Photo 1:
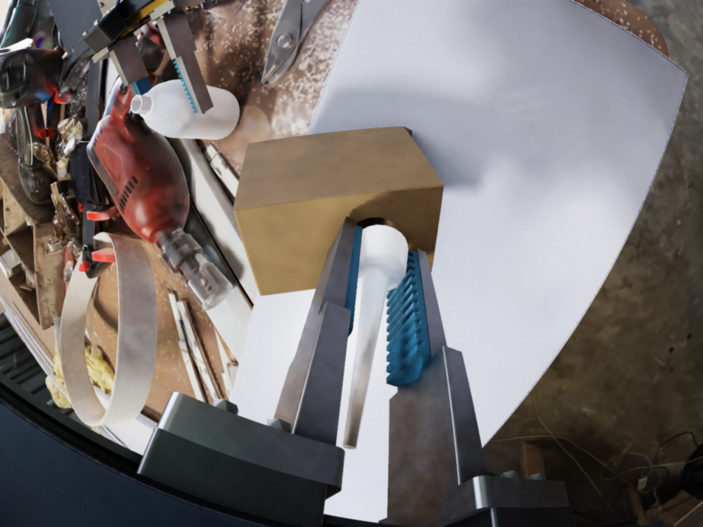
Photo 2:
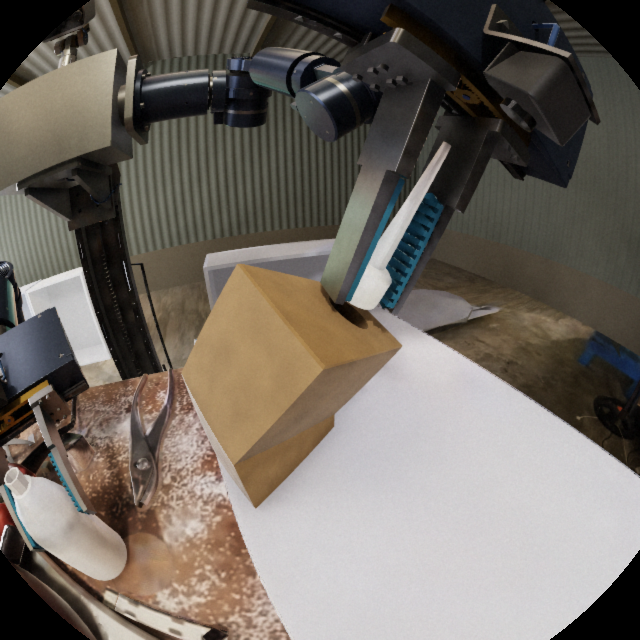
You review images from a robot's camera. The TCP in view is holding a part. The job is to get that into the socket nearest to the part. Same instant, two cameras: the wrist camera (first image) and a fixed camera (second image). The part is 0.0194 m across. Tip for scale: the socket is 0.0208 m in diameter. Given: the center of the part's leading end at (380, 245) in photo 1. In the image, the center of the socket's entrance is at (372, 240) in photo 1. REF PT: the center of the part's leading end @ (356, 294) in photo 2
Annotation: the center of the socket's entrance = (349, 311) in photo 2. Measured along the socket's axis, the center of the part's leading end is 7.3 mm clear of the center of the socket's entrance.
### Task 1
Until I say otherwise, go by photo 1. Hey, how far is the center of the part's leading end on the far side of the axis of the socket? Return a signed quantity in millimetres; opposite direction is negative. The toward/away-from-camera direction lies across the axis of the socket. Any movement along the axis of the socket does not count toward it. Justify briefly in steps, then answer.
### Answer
Photo 1: leading end at (380, 245), socket at (372, 240)
Photo 2: leading end at (356, 294), socket at (349, 311)
Let g be the gap along the axis, d the offset away from photo 1's camera, and s the offset to the right in photo 1
s ≈ 2.4 mm
In photo 1 it looks 2.9 mm out along the axis: 0.66 g + 0.75 d - 0.01 s = 2.9
In photo 2 it looks 7.8 mm out along the axis: 0.96 g - 0.04 d + 0.27 s = 7.8
Solving: g = 7.3 mm, d = -2.6 mm
Answer: -2.6

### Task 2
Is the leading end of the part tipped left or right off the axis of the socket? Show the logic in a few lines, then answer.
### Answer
Leading end at (380, 245)
50 mm back along its center line: (361, 373)
If it were straight, that would be at (418, 370)
The difference has a component of 55.3 px left
At about 3.83 px/mm, that's 55.3 / 3.83 = 14.4 mm
Its rear end leans asin(14.4 / 50) = 17° that way, so its leading end points right
Answer: Right

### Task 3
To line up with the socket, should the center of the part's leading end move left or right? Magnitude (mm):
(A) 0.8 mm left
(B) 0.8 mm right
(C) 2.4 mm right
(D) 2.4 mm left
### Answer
D
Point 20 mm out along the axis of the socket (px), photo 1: (383, 278)
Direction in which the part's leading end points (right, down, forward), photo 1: [0.15, -0.70, 0.70]
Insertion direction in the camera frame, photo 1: [-0.14, -0.68, 0.72]
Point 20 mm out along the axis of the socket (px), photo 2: (379, 275)
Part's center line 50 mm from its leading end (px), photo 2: (420, 190)
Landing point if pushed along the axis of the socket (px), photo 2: (346, 307)
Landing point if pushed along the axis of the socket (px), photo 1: (376, 233)
